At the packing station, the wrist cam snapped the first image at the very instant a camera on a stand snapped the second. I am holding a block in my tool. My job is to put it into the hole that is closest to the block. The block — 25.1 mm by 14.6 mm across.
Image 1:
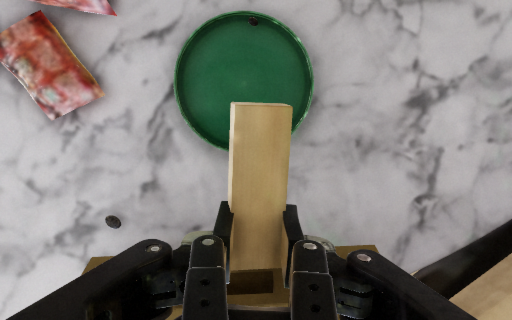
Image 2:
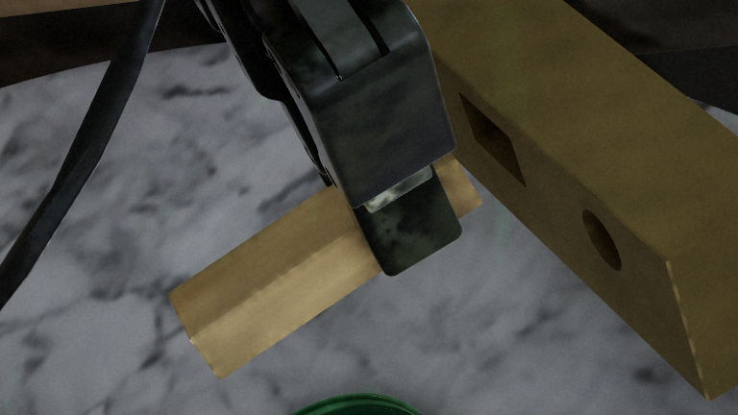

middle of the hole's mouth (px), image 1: (246, 282)
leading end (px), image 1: (253, 262)
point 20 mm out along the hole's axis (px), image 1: (245, 248)
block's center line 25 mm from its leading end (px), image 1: (255, 213)
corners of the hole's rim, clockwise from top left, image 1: (220, 273), (272, 271), (275, 292), (218, 295)
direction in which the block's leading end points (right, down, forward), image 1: [-0.05, 0.97, 0.22]
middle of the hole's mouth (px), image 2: (492, 139)
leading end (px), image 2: (453, 161)
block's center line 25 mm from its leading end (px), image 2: (367, 219)
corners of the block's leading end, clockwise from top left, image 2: (422, 119), (455, 158), (484, 203), (450, 163)
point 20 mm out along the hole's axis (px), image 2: (421, 179)
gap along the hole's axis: 10.1 mm
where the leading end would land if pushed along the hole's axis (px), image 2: (488, 141)
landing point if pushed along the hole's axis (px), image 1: (253, 279)

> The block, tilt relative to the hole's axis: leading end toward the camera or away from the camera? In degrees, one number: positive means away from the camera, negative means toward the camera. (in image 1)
-9.3

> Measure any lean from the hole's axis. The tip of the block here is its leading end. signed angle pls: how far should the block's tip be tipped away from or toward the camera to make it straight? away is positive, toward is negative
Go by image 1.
+9.3°

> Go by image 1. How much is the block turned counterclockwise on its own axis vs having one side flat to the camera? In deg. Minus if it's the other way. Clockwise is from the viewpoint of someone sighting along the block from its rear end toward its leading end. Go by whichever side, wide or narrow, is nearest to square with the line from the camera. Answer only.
+11.5

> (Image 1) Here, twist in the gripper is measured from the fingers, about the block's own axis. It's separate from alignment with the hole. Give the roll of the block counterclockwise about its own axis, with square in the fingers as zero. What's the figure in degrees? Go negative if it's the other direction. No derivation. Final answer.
+10.6

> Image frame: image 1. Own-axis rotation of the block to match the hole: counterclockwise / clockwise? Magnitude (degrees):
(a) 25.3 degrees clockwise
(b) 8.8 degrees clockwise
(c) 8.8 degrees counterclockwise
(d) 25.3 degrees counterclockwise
b

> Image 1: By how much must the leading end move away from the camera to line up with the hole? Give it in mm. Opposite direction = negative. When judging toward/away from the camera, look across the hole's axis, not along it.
-2.4

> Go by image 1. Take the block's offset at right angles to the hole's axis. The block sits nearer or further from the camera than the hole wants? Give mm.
Further, 2.4 mm.
